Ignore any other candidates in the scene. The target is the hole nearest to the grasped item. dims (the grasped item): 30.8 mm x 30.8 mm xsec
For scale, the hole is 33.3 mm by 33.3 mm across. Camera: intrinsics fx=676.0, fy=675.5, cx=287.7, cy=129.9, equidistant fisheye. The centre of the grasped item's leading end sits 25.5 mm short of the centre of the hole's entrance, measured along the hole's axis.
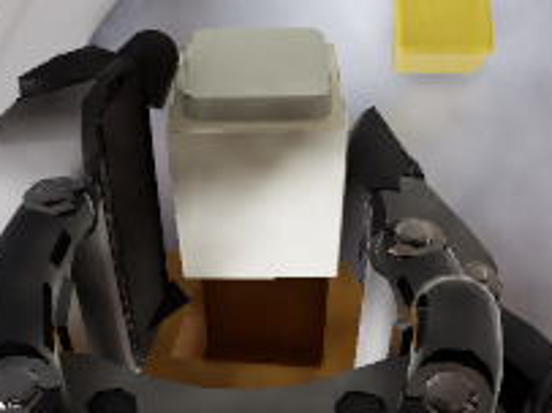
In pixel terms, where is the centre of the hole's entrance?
x=255, y=315
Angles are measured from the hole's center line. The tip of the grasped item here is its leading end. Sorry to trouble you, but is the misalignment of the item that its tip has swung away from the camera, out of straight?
Yes
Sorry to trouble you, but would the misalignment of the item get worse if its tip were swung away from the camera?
Yes
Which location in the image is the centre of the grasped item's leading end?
x=260, y=225
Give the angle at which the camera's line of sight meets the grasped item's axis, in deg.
46°
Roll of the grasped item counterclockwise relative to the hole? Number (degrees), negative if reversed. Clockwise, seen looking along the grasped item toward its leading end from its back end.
7
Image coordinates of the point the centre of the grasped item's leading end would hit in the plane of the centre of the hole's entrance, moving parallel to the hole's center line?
x=264, y=316
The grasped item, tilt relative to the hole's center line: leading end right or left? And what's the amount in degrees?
0°
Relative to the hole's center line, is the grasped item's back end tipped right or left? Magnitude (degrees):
0°
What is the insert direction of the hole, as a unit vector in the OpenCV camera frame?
[0.01, 0.91, 0.41]
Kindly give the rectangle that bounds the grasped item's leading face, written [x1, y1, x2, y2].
[183, 179, 337, 278]
